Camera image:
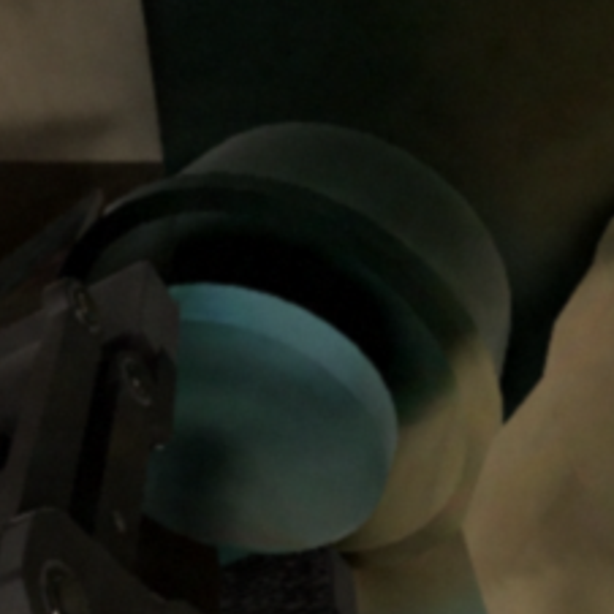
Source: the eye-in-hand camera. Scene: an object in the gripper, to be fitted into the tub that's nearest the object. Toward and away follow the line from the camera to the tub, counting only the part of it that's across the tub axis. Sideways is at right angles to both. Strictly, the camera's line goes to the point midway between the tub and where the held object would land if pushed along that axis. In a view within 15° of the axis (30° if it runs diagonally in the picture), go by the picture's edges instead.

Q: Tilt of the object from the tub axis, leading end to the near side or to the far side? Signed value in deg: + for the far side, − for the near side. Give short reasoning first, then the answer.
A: If it were straight, the object would be seen about 47° from end-on
It's seen about 48° from end-on
Its back end leans 48 - 47 = 1° to the far side, so its leading end points to the near side
Final answer: -1

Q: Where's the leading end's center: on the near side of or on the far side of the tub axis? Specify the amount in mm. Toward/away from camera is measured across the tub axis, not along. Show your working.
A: Leading end at (243, 398), tub at (260, 394)
Gap along the axis ≈ 13.0 mm
Pushed straight in, it lands at (280, 343)
Its miss has a component of 53.0 px to the near side
Scale that way ≈ 4.78 px/mm
Offset = 53.0 / 4.78 = 11.1 mm
Final answer: 11.1 mm to the near side

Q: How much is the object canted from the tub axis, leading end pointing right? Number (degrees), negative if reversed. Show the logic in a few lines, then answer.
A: Leading end at (243, 398)
10 mm back along its center line: (223, 449)
If it were straight, that would be at (213, 443)
The difference has a component of 11.0 px right
At about 7.48 px/mm, that's 11.0 / 7.48 = 1.5 mm
Its back end leans asin(1.5 / 10) = 9° that way, so its leading end points left
Final answer: -9
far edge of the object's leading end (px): (190, 480)
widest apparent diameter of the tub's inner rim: 426 px
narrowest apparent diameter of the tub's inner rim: 295 px
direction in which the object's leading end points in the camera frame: [0.30, -0.68, 0.67]
